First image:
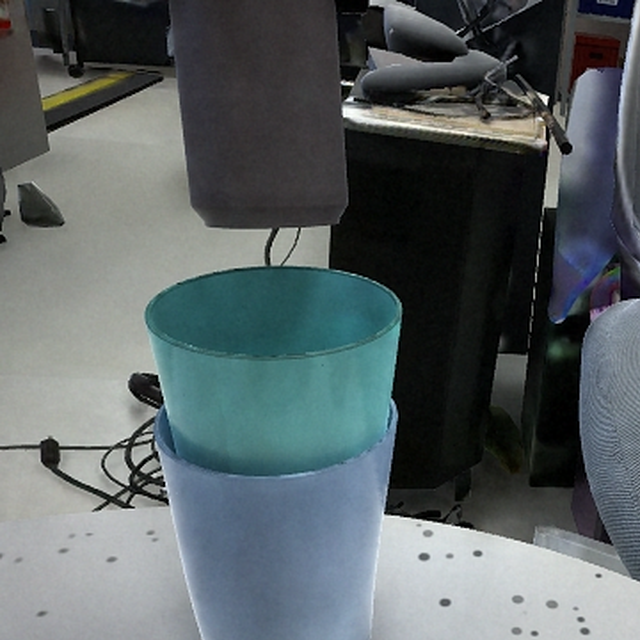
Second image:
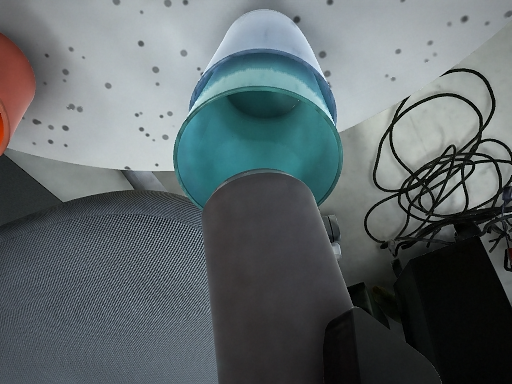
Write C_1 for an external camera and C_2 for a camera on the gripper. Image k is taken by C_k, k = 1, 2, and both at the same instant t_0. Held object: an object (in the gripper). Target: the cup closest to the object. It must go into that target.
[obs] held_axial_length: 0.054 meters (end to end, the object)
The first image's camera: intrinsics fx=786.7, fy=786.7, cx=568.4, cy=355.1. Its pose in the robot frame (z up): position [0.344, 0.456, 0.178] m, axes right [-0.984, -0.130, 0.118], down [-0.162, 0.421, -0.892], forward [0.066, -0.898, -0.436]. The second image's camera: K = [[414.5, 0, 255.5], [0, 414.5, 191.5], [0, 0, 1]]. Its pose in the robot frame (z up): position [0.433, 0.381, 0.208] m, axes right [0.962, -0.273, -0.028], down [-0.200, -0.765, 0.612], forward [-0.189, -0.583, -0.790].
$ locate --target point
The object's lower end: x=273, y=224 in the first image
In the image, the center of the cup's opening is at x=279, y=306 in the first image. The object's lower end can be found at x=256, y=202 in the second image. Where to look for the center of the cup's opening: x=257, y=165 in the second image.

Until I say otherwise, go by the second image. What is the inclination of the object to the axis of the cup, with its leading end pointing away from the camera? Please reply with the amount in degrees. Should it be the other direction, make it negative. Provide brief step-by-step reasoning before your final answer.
If it were straight, the object would be seen about 39° from end-on
It's seen about 49° from end-on
Its rear end leans 49 - 39 = 10° farther from the camera, so its leading end points closer to the camera
So: -10

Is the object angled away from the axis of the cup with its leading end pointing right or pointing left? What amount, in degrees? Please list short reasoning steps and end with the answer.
Leading end at x=256, y=202
30 mm back along its center line: x=281, y=313
If it were straight, that would be at x=251, y=302
The difference has a component of 30.8 px right
At about 5.11 px/mm, that's 30.8 / 5.11 = 6.0 mm
Its rear end leans asin(6.0 / 30) = 12° that way, so its leading end points left
So: Left, 12°
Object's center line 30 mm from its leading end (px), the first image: x=259, y=56
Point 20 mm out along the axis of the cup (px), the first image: x=275, y=209
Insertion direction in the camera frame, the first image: [-0.12, 0.89, 0.44]
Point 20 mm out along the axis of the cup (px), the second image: x=255, y=212
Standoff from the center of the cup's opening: 17.2 mm
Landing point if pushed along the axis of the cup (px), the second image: x=257, y=164
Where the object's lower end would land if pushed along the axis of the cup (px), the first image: x=277, y=307

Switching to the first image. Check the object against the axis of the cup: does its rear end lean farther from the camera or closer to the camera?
Farther

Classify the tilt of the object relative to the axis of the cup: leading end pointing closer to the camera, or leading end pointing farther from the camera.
Closer

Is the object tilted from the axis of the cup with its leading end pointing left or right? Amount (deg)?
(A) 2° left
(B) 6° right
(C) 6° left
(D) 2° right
D
